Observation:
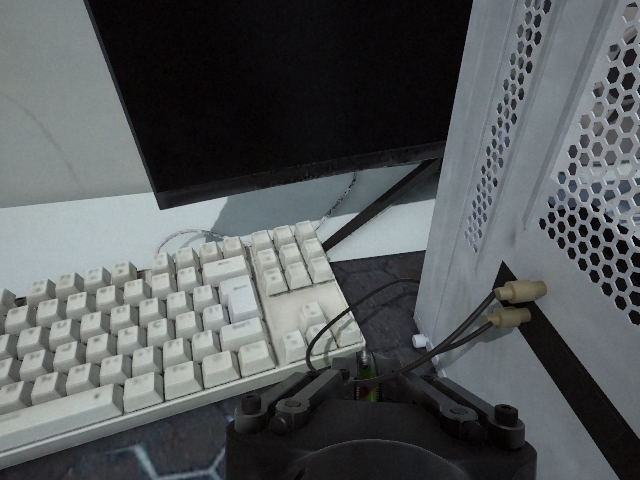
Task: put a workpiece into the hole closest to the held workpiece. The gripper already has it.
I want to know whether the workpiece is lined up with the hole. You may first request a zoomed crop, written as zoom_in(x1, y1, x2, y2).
zoom_in(320, 330, 420, 430)
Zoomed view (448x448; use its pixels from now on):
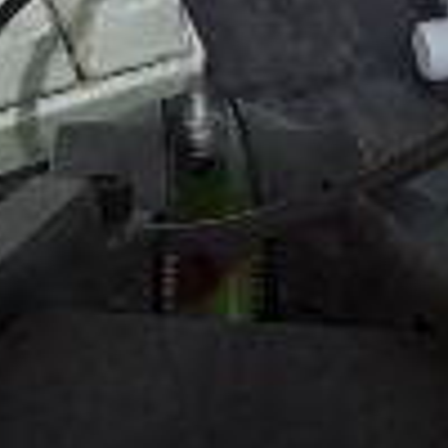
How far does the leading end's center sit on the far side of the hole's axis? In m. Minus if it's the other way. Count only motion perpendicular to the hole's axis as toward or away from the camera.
0.008
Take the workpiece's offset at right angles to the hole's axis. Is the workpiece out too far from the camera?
Yes
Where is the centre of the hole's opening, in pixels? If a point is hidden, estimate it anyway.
[171, 253]
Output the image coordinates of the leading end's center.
[195, 148]
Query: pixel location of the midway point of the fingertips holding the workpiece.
[195, 118]
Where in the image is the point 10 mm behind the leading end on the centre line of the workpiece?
[199, 98]
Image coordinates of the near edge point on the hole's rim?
[167, 305]
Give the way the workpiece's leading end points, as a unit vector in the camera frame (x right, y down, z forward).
[0.02, 0.82, 0.57]
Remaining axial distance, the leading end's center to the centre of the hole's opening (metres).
0.012 m
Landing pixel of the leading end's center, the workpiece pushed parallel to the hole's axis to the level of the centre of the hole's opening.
[192, 198]
